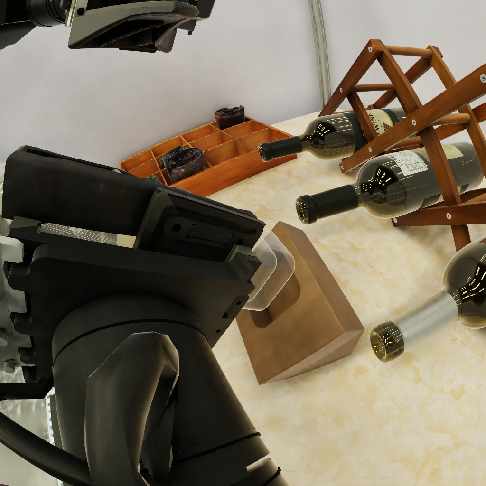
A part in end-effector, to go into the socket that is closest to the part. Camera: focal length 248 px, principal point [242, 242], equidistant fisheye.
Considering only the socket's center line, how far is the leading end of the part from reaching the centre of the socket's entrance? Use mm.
5 mm
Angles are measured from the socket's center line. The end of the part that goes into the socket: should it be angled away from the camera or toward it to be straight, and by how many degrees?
Away from the camera, 4°
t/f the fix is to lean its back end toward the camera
true
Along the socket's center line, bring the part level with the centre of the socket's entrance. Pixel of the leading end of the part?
[271, 271]
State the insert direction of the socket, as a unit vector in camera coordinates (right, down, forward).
[0.77, 0.22, 0.60]
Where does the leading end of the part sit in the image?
[266, 270]
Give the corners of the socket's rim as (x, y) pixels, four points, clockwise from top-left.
[275, 239], [305, 294], [257, 333], [237, 280]
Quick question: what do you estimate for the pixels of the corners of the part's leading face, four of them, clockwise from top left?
[270, 228], [300, 265], [262, 314], [241, 273]
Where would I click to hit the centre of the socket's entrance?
[266, 286]
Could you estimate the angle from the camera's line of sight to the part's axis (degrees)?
50°
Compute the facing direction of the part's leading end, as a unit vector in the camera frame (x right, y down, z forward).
[0.80, 0.25, 0.54]
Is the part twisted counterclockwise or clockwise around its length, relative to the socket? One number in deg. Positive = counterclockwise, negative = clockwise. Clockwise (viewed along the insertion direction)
+10
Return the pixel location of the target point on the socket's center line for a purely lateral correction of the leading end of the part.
[262, 286]
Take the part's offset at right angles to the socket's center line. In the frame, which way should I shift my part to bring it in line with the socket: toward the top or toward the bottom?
bottom
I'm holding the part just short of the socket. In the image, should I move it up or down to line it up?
down
